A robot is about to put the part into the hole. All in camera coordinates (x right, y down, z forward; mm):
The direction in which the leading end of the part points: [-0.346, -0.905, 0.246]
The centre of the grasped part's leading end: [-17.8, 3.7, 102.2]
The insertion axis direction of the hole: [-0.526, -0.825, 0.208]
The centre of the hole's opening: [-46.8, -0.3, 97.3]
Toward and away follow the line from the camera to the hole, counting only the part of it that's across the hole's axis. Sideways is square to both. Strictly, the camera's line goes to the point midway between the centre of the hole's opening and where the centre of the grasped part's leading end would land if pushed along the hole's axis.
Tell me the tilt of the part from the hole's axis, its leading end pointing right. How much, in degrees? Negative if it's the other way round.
11
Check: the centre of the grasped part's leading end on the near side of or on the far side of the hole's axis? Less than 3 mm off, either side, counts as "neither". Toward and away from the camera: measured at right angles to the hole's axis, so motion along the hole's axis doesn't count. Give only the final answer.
neither
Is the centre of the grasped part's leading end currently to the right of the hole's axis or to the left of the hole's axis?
right
